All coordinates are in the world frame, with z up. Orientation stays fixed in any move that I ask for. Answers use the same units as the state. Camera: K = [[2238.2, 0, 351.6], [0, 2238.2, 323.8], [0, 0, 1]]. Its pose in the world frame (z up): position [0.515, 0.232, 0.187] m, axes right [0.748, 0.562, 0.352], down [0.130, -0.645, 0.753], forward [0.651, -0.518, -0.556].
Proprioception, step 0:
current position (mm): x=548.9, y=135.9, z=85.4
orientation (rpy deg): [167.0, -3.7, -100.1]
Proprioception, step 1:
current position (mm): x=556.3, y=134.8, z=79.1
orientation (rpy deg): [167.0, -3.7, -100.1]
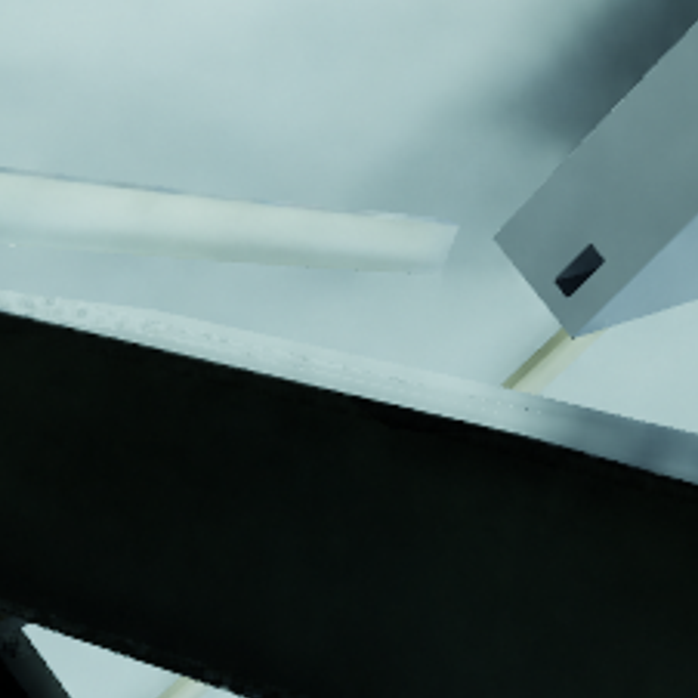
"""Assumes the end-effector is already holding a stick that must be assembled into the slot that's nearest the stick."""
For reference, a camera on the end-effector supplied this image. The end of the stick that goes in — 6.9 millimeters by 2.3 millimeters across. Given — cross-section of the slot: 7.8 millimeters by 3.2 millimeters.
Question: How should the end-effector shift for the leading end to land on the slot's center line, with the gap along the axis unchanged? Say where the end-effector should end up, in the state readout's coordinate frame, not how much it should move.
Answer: x=558.1, y=129.5, z=83.7
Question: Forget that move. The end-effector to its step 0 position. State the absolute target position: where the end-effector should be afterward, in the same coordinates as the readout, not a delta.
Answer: x=548.9, y=135.9, z=85.4
